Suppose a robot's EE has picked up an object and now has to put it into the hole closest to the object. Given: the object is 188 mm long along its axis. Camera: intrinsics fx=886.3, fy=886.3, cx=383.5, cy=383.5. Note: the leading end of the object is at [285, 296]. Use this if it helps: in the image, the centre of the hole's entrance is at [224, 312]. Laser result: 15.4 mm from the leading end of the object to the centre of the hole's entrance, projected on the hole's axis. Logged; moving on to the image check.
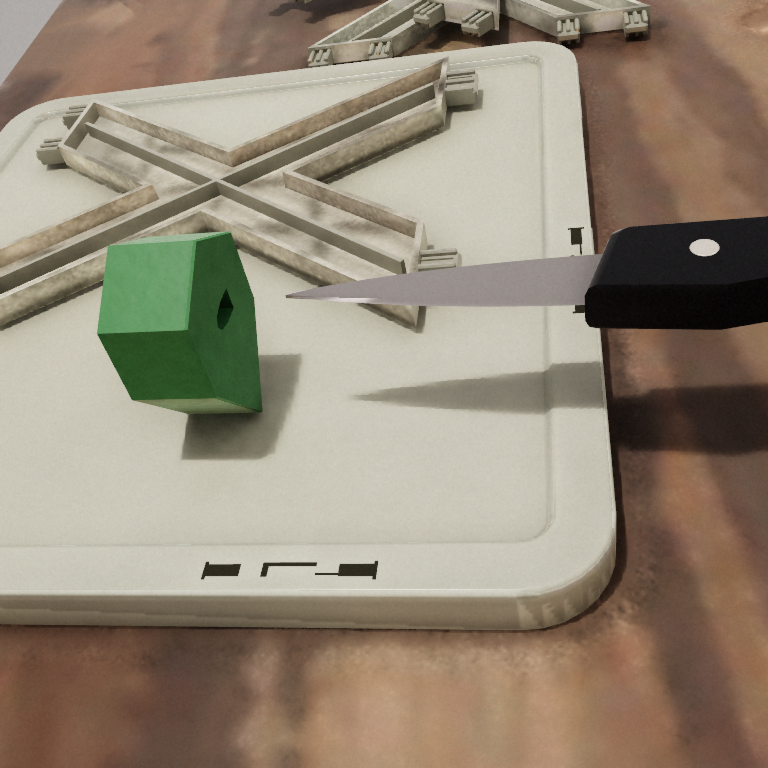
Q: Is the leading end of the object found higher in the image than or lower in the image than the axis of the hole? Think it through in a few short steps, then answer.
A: Leading end at [285, 296], hole at [224, 312]
Gap along the axis ≈ 15.4 mm
Pushed straight in, it lands at [222, 299]
Its miss has a component of 13.2 px toward the top of the picture
Scale that way ≈ 4.34 px/mm
Offset = 13.2 / 4.34 = 3.0 mm
Final answer: higher
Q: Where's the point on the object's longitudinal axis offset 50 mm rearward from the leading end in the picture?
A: [506, 285]
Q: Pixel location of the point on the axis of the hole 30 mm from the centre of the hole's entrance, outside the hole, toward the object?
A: [348, 306]
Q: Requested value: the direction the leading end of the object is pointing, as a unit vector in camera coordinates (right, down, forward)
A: [-0.97, 0.02, 0.23]
